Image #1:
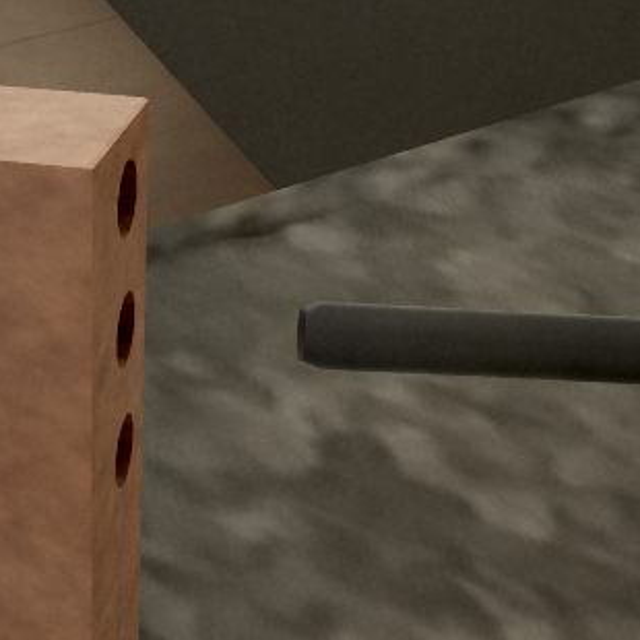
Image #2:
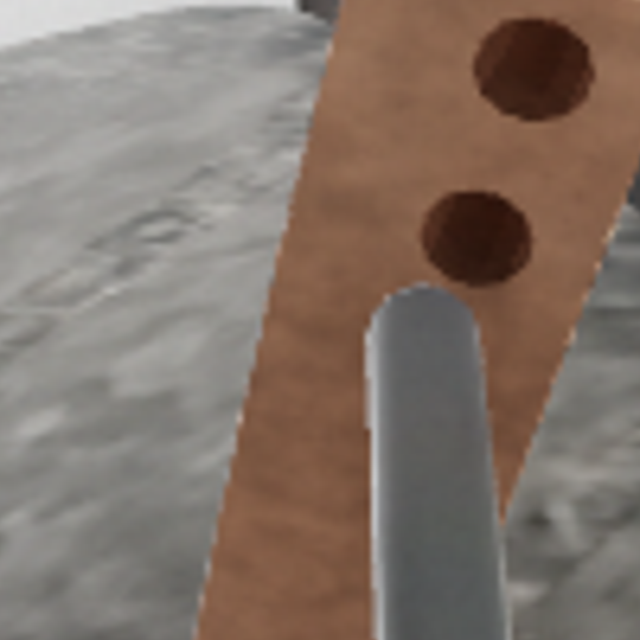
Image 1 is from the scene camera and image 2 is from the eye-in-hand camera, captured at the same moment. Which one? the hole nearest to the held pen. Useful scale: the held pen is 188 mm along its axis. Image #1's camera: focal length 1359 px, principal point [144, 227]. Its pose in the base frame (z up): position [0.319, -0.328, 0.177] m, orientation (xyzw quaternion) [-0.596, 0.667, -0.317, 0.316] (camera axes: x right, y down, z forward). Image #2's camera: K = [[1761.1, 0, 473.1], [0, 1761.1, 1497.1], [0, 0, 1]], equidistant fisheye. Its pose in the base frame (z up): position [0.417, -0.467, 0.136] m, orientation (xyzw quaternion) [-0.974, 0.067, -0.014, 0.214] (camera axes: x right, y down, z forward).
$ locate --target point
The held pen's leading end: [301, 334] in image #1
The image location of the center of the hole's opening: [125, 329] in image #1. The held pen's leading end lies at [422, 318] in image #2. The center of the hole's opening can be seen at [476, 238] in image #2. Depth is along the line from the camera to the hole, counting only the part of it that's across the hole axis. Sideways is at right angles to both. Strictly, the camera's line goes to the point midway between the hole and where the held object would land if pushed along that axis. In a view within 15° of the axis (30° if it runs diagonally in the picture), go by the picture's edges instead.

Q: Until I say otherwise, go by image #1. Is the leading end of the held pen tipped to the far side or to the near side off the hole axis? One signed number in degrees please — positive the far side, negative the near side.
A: -14
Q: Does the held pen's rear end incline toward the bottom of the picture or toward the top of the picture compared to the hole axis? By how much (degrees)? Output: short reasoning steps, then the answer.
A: Leading end at [301, 334]
30 mm back along its center line: [569, 347]
If it were straight, that would be at [585, 367]
The difference has a component of 18.7 px toward the top of the picture
At about 9.27 px/mm, that's 18.7 / 9.27 = 2.0 mm
Its rear end leans asin(2.0 / 30) = 4° that way, so its leading end points toward the bottom of the picture
Final answer: up, 4°
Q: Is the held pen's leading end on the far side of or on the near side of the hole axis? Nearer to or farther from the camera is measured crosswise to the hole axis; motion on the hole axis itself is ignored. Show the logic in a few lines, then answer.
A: Image #1: leading end at [301, 334], hole at [125, 329]
Image #2: leading end at [422, 318], hole at [476, 238]
Let g be the gap along the axis, d the offset away from image #1's camera, and s the offset downward in image #1
s ≈ -1.6 mm
In image #1 it looks 19.2 mm out along the axis: 0.98 g + 0.21 d = 19.2
In image #2 it looks -1.1 mm across the axis (right is positive): 0.94 d - 0.35 s = -1.1
Solving: g = 20.0 mm, d = -1.8 mm
Final answer: near side
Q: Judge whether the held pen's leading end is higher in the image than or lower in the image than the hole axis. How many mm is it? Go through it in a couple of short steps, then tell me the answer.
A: Leading end at [301, 334], hole at [125, 329]
Gap along the axis ≈ 20.0 mm
Pushed straight in, it lands at [124, 314]
Its miss has a component of 14.5 px toward the top of the picture
Scale that way ≈ 8.85 px/mm
Offset = 14.5 / 8.85 = 1.6 mm
Final answer: higher, 1.6 mm
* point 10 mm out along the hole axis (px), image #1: [212, 339]
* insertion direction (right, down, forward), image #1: [-0.97, -0.10, 0.20]
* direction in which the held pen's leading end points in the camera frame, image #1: [-1.00, -0.05, -0.05]
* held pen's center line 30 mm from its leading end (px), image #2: [440, 589]
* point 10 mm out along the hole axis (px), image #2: [452, 289]
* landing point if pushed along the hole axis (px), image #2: [473, 212]
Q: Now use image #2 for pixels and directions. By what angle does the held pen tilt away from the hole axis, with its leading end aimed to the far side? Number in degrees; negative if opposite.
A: -1
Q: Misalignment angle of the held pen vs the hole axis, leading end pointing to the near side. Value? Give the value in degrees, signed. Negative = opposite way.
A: 1
